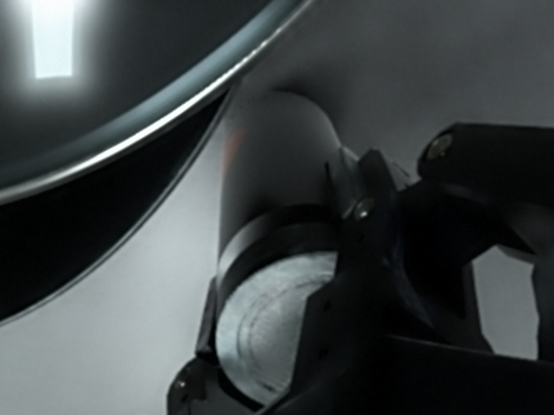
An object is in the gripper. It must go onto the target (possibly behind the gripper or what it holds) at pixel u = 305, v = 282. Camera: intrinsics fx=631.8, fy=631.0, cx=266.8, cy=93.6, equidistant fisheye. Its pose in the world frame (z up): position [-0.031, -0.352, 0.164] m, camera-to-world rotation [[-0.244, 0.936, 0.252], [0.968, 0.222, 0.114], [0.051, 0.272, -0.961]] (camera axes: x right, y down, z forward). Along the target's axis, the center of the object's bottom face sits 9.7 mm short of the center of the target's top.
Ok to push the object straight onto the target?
Yes. It's lined up and straight, so slide it straight on.
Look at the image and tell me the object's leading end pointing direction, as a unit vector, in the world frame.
[0.00, 0.00, -1.00]
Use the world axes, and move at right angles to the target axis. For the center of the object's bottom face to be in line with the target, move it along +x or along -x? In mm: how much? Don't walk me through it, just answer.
+x, 0.5 mm
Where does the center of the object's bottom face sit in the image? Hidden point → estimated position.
(310,304)
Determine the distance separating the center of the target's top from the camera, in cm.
14.7 cm
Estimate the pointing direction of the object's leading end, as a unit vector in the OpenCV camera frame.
[-0.05, -0.27, 0.96]
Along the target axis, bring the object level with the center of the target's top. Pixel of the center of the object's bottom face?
(306,281)
